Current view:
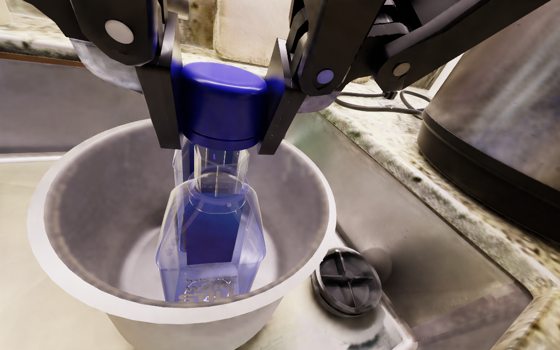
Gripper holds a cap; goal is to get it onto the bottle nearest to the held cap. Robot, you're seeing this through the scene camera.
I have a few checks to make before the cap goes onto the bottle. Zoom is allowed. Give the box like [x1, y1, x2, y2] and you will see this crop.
[120, 50, 300, 230]
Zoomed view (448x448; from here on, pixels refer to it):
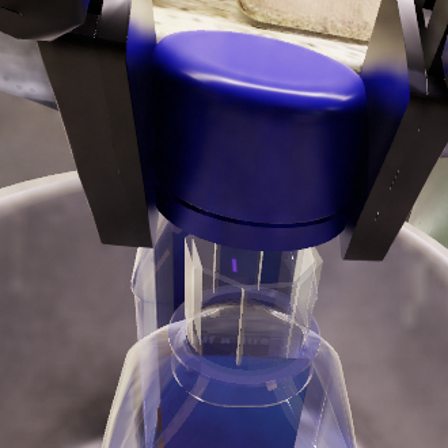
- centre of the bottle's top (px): (255, 249)
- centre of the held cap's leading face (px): (255, 199)
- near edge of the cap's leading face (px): (250, 250)
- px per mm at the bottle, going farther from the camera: 2.9
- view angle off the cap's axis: 62°
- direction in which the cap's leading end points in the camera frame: [-0.23, 0.77, 0.59]
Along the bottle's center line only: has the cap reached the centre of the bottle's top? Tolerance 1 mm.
no
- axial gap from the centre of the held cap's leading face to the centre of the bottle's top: 14.7 mm
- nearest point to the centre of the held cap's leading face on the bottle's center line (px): (262, 181)
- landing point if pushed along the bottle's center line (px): (249, 269)
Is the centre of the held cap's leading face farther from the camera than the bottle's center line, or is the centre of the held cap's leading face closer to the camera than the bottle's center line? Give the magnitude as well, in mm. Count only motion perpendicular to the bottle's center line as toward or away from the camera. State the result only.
6.9 mm closer
